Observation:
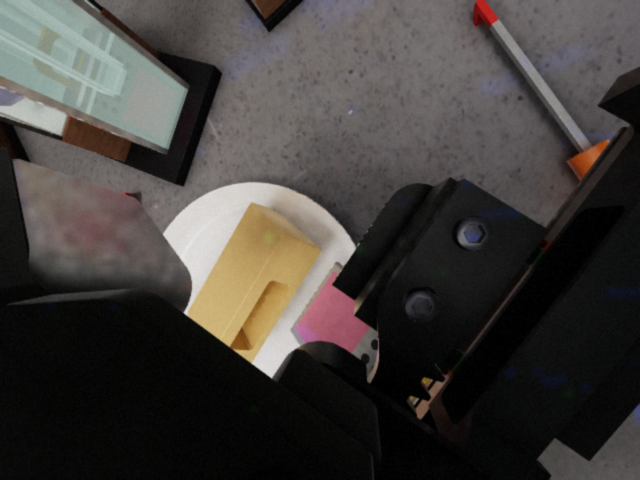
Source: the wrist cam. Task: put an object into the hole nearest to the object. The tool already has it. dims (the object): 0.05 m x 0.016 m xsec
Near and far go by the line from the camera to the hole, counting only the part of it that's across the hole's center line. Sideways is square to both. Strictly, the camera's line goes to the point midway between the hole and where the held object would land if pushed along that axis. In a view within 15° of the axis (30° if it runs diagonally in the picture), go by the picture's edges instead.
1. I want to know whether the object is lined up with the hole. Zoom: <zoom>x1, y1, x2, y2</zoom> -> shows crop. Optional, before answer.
<zoom>160, 140, 390, 370</zoom>
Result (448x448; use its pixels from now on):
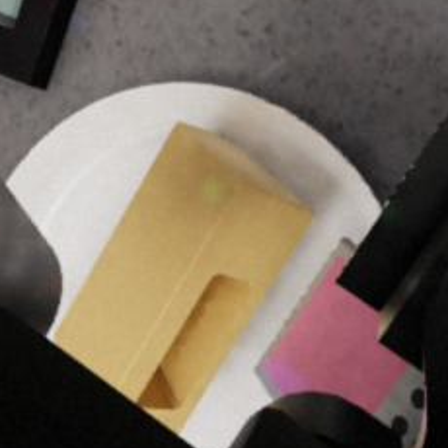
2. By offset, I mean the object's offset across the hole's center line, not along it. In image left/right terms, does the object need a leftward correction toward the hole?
Yes
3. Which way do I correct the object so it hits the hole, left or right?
left
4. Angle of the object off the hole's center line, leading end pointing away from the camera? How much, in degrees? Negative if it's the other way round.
-1
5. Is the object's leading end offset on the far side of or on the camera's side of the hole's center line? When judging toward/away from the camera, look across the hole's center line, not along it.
Camera's side
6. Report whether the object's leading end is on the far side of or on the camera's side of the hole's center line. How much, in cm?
0.4 cm to the camera's side
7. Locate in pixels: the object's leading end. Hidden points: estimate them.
(311, 308)
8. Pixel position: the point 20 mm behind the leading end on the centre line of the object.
(349, 351)
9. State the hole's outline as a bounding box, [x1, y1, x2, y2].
[132, 272, 256, 410]
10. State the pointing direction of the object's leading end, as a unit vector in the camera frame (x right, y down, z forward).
[-0.53, -0.45, 0.72]
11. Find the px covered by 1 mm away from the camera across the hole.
2.1
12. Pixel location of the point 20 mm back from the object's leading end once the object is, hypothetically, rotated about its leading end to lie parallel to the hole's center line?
(350, 350)
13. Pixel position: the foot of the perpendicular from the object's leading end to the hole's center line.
(224, 391)
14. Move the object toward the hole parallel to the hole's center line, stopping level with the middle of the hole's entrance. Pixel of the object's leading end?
(275, 270)
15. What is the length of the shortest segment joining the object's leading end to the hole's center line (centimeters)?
3.5
